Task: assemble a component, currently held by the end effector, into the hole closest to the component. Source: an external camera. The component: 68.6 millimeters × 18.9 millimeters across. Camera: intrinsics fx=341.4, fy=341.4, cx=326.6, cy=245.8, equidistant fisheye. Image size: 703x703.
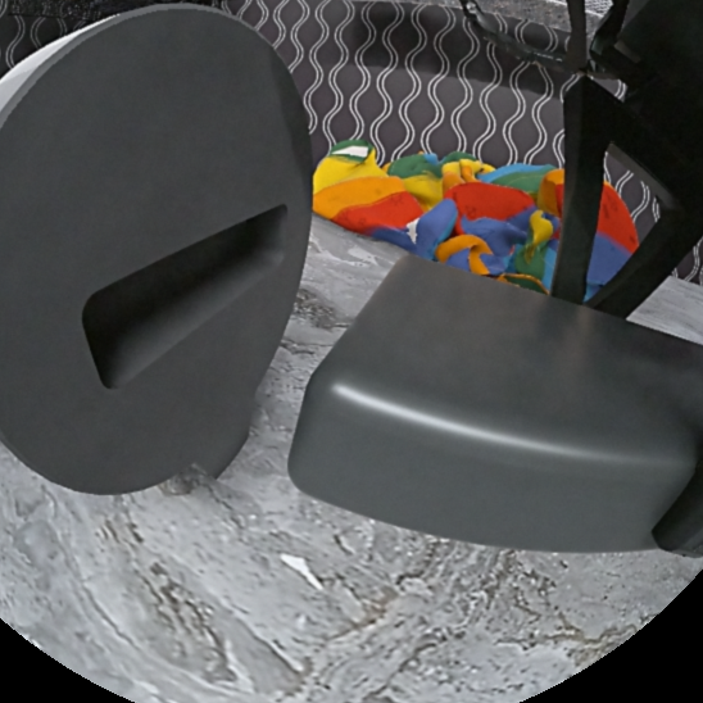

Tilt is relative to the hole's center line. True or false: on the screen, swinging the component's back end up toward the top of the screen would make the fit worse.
False
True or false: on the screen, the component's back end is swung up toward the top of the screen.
False
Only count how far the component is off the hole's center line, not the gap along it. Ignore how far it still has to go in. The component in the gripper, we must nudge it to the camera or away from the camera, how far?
Away from the camera, 2 mm.
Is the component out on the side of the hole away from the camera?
No
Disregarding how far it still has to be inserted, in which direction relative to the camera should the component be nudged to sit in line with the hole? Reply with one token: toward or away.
away
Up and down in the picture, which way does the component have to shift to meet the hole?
Up
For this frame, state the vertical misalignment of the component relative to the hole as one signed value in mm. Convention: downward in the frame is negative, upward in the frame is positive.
-1 mm
